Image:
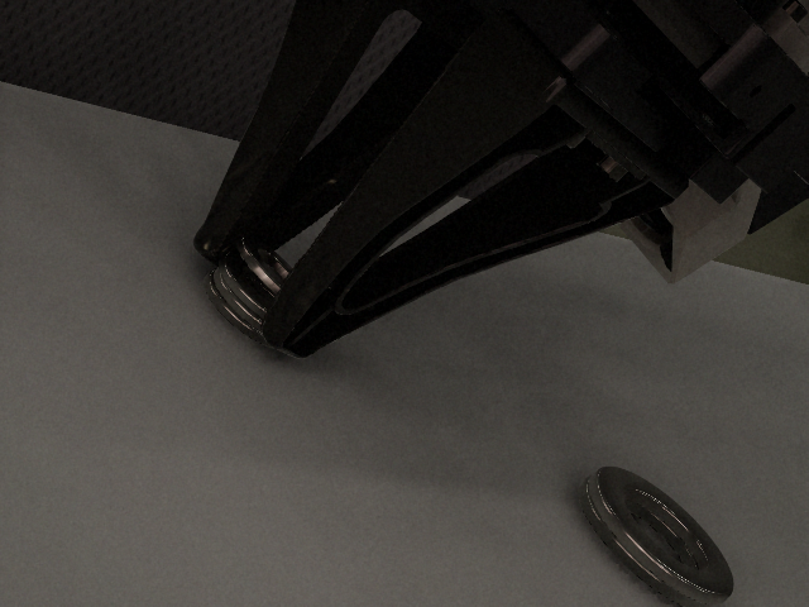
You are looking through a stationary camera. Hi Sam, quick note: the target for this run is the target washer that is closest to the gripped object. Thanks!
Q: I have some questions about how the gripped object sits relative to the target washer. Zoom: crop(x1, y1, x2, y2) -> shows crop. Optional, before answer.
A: crop(200, 210, 350, 360)
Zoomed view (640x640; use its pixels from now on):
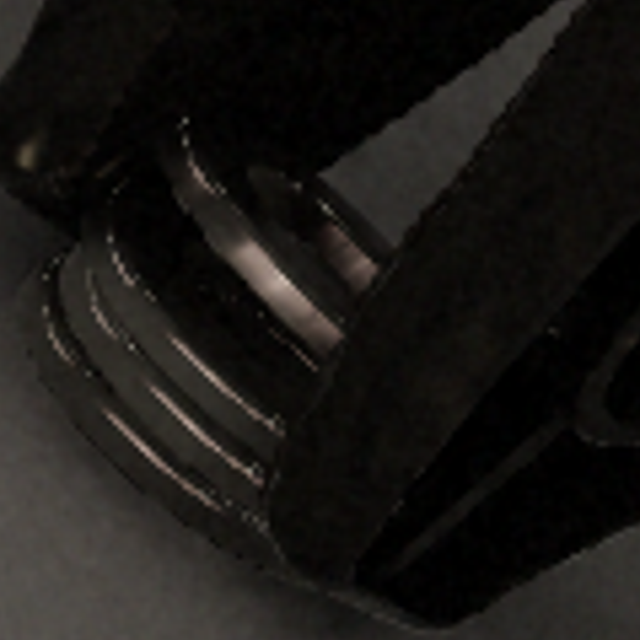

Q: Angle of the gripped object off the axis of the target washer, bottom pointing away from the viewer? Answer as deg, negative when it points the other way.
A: -8.0

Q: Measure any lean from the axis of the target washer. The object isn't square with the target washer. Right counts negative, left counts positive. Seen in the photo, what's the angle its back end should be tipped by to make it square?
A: 5.2°

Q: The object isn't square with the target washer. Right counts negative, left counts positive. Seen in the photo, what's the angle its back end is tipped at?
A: -5.2°

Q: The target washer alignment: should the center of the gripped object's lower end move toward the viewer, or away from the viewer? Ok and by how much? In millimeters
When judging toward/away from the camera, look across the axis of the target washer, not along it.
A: away, 0.4 mm

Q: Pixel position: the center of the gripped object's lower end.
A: [312, 289]

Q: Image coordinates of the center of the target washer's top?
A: [291, 325]

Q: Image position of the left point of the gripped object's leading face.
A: [148, 125]

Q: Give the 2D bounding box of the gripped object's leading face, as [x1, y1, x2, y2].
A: [145, 122, 478, 456]

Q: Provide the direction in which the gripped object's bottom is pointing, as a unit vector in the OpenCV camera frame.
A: [-0.70, 0.69, 0.17]

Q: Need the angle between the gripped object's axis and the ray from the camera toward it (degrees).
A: 78.5 degrees

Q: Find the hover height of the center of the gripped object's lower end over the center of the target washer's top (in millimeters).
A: 2.0 mm

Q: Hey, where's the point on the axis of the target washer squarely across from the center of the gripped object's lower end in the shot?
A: [319, 291]

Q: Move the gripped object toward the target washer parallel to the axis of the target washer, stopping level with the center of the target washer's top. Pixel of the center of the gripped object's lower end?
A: [283, 323]
